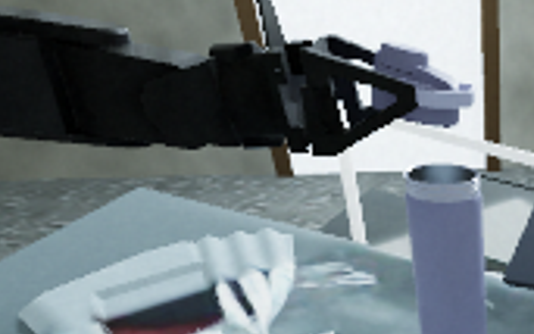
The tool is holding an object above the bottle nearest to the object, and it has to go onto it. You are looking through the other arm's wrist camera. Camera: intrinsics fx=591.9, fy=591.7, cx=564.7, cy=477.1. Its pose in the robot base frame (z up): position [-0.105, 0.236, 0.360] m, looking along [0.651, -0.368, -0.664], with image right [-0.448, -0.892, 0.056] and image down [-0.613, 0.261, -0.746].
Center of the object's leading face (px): (415, 114)
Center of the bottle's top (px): (442, 173)
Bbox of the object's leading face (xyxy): [371, 101, 458, 127]
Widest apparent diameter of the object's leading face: 89 px
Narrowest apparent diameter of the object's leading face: 17 px
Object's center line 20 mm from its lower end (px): (417, 86)
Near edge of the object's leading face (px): (416, 123)
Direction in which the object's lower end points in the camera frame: [-0.23, 0.75, 0.62]
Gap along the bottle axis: 0.0414 m
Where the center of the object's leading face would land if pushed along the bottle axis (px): (421, 168)
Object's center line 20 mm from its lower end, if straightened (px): (413, 85)

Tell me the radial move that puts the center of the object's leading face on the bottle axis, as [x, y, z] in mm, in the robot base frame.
[-16.8, -13.6, 0.0]

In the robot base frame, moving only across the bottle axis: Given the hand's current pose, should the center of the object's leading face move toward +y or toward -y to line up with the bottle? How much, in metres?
Hard to tell from this view: probably between 0.0160 m -y and 0.0040 m -y. I'd look again from closer, or from another side.

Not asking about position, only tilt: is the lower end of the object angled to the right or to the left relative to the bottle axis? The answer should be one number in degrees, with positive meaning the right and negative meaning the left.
-10

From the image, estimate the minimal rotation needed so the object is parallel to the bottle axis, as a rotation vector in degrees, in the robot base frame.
[-10, 2, 0]

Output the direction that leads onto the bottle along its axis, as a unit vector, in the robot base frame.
[0.00, 0.00, -1.00]
